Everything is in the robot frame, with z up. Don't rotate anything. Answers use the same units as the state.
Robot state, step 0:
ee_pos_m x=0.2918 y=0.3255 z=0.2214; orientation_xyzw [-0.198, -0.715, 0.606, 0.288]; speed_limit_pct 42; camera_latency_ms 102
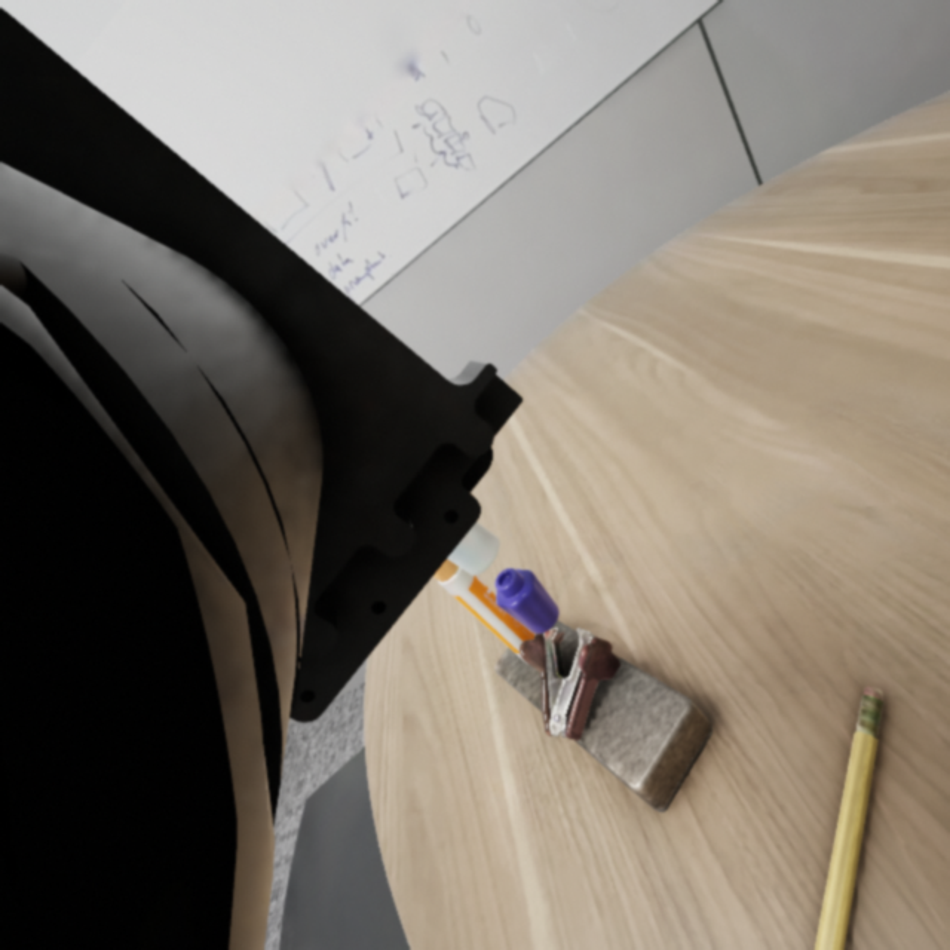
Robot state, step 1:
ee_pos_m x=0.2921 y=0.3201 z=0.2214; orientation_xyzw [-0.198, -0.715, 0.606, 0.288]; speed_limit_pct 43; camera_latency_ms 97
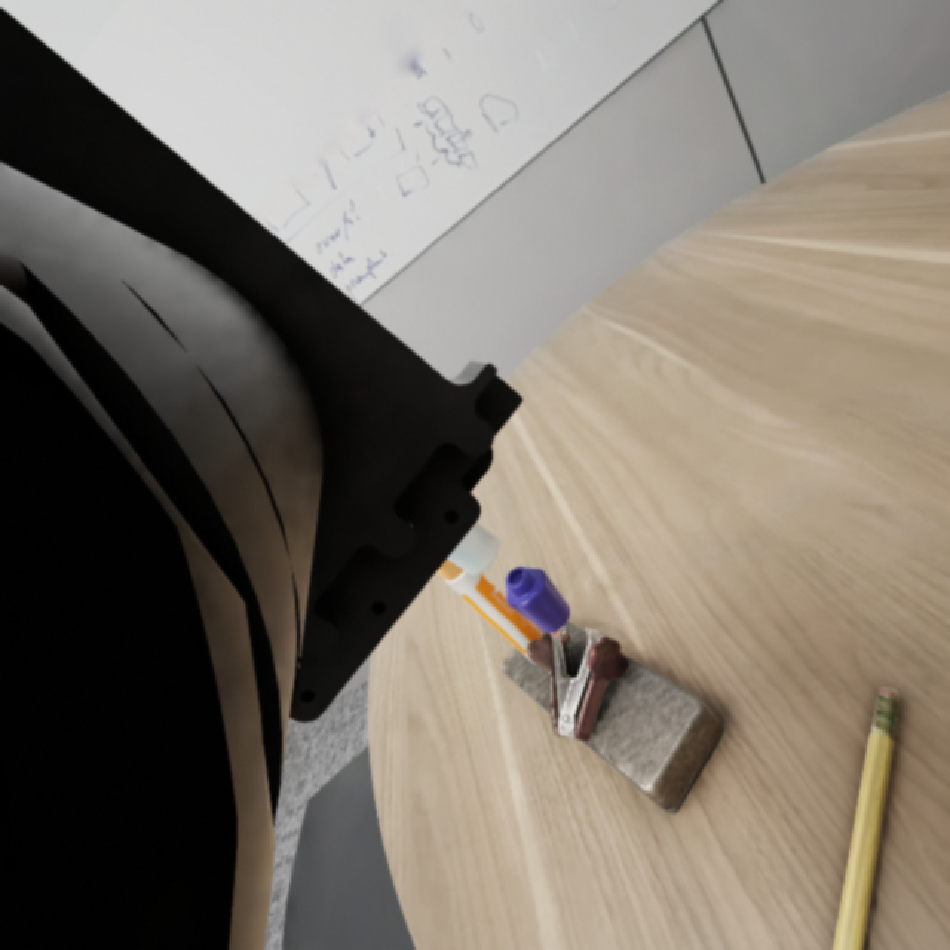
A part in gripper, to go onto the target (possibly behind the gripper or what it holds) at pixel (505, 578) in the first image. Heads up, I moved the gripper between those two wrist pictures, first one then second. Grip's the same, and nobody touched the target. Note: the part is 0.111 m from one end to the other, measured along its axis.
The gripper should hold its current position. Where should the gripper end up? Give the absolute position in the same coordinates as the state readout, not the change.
x=0.2921 y=0.3201 z=0.2214

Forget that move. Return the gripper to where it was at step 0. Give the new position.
x=0.2918 y=0.3255 z=0.2214

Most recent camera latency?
97 ms
